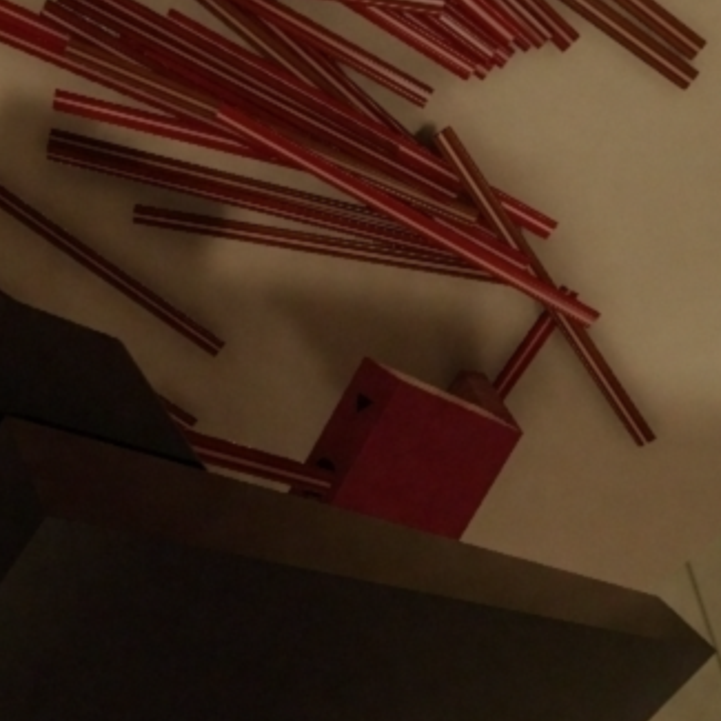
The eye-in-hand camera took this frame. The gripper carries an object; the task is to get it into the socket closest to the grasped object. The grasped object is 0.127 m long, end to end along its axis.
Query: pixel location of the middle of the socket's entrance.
(319, 479)

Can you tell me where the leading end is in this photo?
(329, 483)

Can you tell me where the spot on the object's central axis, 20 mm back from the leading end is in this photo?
(272, 467)

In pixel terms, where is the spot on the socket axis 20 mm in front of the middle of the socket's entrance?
(263, 462)

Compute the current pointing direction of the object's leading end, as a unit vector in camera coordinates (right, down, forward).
[0.74, 0.30, 0.61]

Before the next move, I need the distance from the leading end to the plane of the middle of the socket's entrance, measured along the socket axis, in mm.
1.9

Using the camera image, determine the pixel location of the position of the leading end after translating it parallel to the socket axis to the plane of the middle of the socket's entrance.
(334, 484)

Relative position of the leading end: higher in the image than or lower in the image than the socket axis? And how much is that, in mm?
0.3 mm lower

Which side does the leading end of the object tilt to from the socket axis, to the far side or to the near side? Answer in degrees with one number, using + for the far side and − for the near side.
0

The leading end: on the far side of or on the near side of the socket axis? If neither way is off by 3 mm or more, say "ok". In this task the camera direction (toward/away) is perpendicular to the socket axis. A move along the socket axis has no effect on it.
Near side

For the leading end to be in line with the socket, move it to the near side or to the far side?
Far side
